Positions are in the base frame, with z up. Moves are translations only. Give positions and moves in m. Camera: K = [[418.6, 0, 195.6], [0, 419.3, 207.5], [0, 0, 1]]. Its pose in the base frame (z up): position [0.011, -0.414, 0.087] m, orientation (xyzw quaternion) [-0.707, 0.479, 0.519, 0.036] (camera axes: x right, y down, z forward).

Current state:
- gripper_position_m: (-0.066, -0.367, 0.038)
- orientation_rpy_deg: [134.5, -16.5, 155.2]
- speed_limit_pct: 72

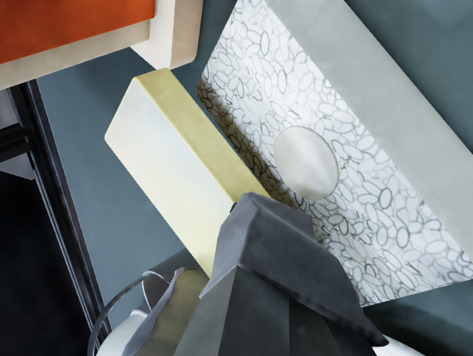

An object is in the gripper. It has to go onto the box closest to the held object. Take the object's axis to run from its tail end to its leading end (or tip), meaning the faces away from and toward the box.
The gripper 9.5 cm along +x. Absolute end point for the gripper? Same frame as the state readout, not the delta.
(0.029, -0.367, 0.038)
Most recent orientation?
[134.5, -16.5, 155.2]
